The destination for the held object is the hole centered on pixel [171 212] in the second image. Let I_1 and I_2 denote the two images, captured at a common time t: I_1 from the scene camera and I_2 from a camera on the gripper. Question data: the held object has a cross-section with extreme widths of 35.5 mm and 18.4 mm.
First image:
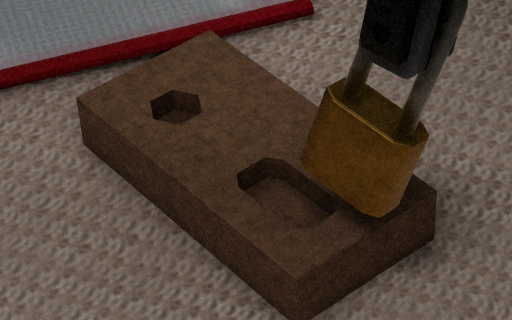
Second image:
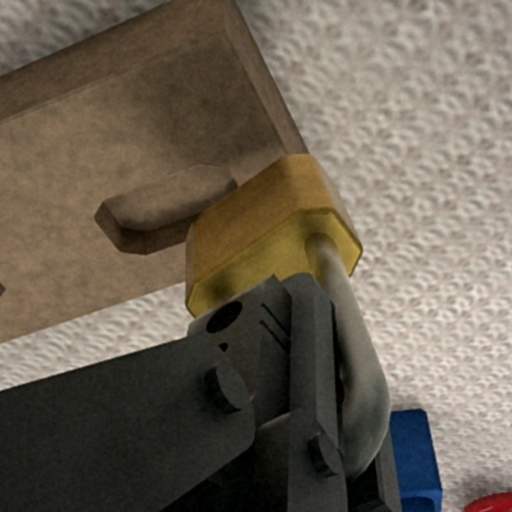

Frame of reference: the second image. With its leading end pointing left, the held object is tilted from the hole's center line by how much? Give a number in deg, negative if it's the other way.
2
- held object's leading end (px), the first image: (348, 182)
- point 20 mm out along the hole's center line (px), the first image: (284, 149)
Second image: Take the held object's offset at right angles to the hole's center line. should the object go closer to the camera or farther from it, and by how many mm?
farther from the camera, 16.7 mm
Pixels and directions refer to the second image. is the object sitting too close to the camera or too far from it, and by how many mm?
too close to the camera, 16.7 mm
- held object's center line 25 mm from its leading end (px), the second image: (271, 264)
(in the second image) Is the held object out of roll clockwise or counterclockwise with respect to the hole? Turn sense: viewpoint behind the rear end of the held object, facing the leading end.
counterclockwise
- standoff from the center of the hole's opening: 19.8 mm
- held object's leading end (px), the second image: (261, 215)
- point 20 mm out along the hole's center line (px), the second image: (167, 266)
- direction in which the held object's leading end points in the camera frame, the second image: [-0.10, -0.49, 0.87]
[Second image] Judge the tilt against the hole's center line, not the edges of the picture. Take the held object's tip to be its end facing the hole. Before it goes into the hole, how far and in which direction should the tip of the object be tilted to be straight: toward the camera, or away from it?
18° toward the camera
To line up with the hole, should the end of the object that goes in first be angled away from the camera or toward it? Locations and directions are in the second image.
toward
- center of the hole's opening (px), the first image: (285, 192)
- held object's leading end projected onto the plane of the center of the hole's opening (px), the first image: (347, 225)
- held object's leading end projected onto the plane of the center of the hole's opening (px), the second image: (259, 162)
